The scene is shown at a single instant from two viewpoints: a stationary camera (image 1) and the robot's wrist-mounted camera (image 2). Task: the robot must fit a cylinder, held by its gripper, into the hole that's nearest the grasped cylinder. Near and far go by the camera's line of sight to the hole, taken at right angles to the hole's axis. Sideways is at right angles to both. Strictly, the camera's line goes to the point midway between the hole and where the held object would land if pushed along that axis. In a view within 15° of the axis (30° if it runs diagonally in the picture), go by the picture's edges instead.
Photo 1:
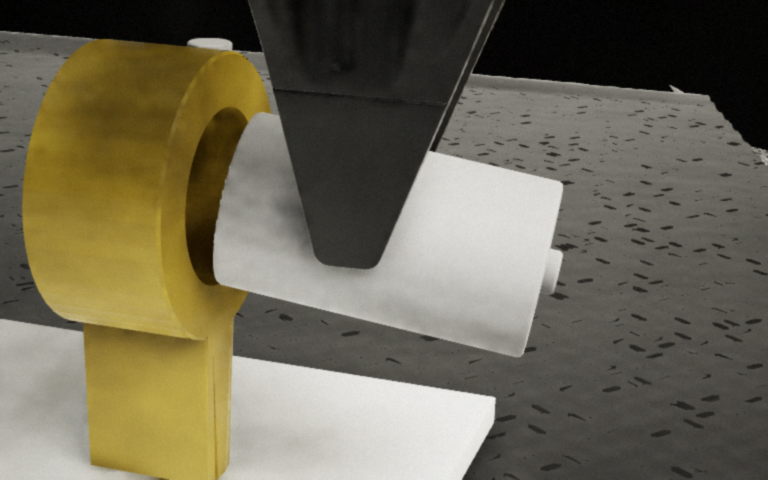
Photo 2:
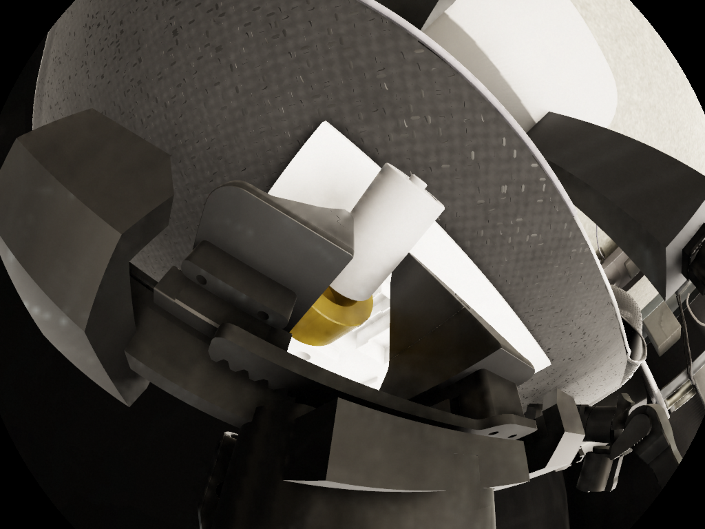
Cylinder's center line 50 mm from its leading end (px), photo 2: x=405, y=198
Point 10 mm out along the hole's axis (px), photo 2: x=348, y=266

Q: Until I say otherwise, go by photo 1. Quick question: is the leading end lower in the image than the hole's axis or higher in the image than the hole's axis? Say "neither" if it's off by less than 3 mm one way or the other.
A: neither
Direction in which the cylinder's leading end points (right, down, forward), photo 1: [-0.97, -0.23, 0.09]
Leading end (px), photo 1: x=236, y=197
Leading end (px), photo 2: x=344, y=277

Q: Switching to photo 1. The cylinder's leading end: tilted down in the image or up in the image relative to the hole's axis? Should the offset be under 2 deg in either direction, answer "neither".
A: Up

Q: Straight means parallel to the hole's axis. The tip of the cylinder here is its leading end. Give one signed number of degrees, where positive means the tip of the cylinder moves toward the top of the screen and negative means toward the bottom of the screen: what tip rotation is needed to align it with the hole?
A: -6.3
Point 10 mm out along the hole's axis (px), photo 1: x=272, y=202
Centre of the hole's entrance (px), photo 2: x=335, y=277
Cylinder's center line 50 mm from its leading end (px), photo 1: x=497, y=259
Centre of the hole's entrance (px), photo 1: x=222, y=196
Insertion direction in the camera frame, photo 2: [-0.65, 0.56, 0.51]

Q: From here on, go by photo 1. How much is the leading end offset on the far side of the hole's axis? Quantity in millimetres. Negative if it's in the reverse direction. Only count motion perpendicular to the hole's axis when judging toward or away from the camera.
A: -2.9
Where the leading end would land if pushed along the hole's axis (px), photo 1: x=217, y=194

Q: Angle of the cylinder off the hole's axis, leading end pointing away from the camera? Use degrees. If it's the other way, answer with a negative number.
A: -10.3

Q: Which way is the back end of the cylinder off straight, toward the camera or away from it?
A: Away from the camera, by 10.3°.
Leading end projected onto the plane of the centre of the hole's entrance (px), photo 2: x=339, y=281
